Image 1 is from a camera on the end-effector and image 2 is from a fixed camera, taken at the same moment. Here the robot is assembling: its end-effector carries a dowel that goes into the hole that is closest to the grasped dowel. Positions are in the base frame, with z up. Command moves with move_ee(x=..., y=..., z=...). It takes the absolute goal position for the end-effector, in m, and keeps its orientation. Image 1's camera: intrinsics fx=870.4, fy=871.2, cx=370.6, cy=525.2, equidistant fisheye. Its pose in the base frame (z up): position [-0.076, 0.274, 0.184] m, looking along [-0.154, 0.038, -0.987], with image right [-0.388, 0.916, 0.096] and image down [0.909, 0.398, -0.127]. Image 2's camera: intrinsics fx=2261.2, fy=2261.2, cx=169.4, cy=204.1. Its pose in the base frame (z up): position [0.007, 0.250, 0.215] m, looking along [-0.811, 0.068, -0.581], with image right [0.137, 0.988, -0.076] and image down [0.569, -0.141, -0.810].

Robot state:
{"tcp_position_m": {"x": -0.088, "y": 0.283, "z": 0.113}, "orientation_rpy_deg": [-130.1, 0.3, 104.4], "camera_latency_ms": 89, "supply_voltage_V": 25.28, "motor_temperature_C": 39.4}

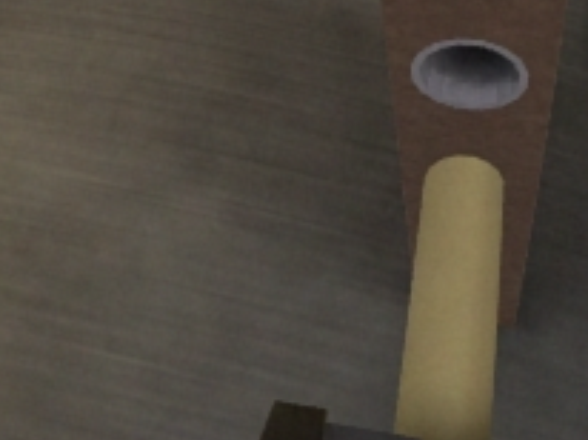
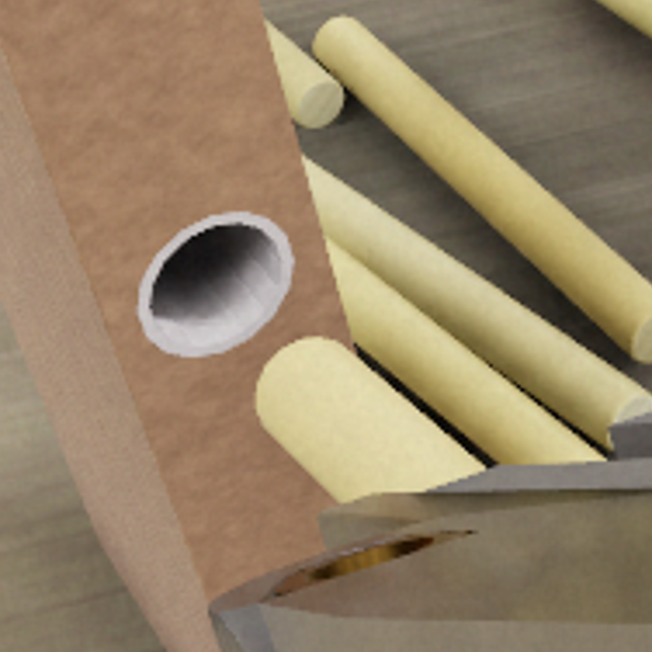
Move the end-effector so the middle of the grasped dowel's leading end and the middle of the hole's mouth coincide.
move_ee(x=-0.103, y=0.278, z=0.113)
